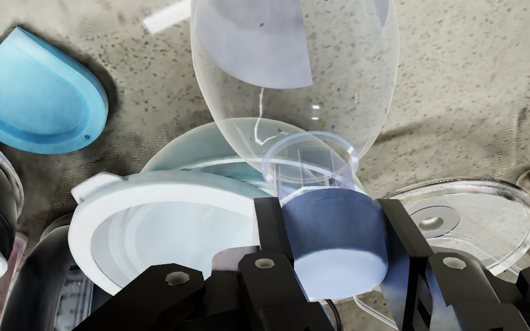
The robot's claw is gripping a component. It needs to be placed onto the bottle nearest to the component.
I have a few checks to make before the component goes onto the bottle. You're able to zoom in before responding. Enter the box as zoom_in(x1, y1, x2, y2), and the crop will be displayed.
zoom_in(190, 120, 390, 320)
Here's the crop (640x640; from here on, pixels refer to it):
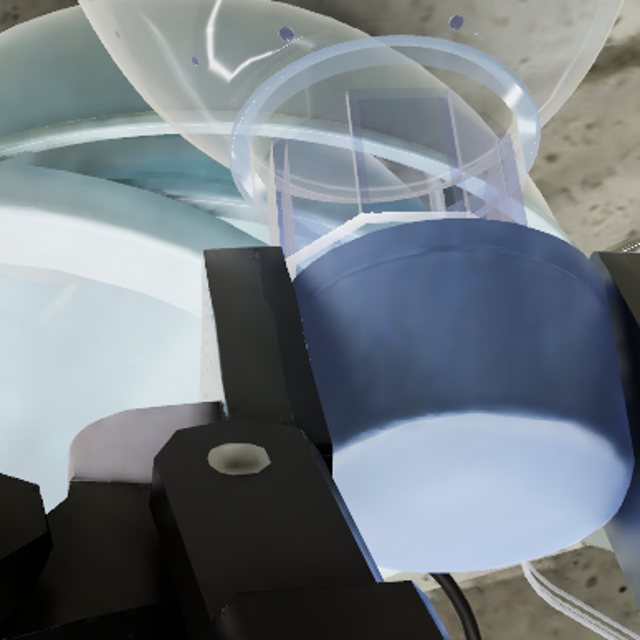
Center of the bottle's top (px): (403, 290)
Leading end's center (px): (440, 316)
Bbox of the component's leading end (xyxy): [275, 216, 607, 403]
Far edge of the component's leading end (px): (451, 402)
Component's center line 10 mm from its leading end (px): (451, 411)
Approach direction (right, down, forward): [-0.05, -0.75, 0.65]
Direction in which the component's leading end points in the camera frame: [-0.03, -0.77, 0.63]
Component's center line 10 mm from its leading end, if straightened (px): (453, 409)
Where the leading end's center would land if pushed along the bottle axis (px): (435, 281)
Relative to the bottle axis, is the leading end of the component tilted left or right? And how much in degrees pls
1° right
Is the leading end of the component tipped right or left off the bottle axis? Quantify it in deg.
1° right
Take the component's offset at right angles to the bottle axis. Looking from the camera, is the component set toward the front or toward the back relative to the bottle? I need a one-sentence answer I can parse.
It is set toward the front.
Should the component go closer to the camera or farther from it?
Farther
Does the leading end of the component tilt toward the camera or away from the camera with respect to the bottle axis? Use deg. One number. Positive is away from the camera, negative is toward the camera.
-1
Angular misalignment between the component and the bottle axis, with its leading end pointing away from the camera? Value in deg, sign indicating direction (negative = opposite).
-1
